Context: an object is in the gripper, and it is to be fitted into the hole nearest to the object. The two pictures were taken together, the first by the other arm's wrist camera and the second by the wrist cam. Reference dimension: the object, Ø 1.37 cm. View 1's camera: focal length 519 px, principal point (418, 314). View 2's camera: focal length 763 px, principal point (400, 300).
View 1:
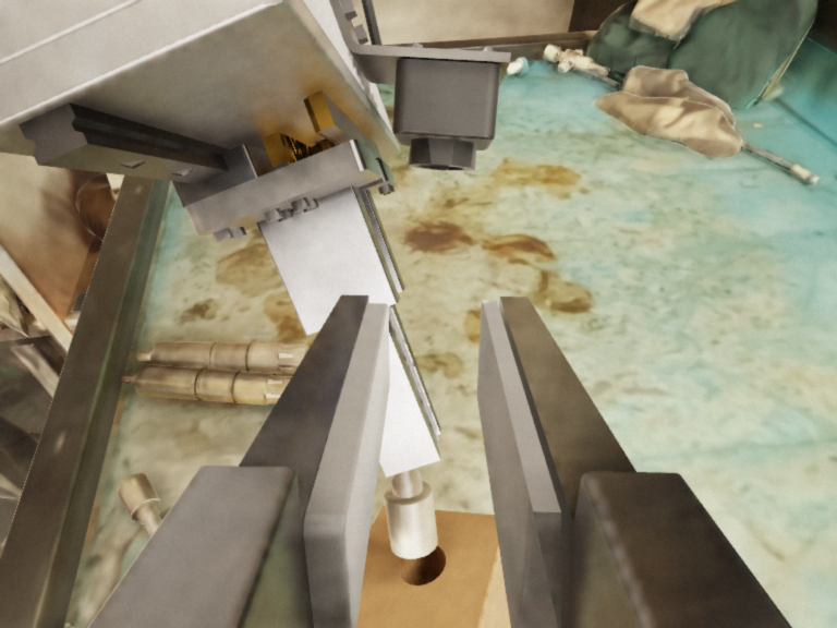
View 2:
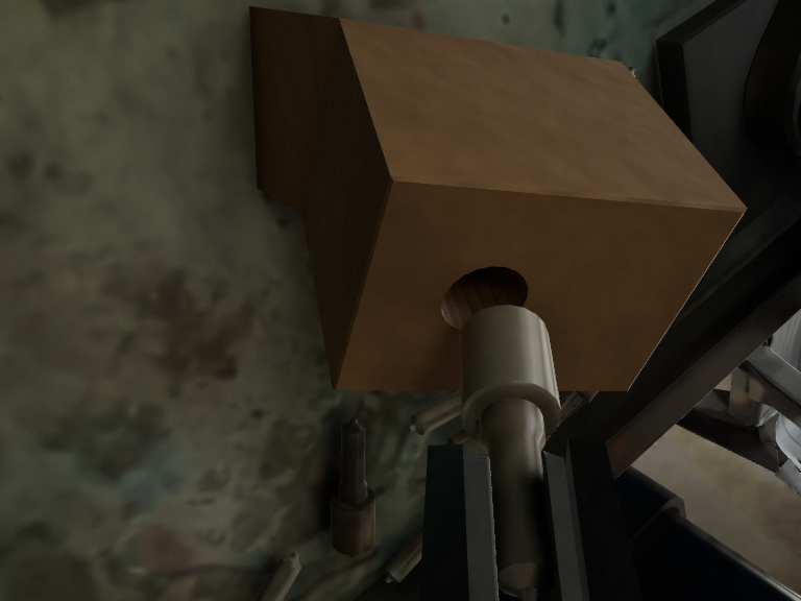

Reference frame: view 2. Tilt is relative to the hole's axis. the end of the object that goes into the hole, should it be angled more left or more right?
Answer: left
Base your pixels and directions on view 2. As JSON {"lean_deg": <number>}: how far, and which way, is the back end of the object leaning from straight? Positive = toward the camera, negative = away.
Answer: {"lean_deg": 10.9}
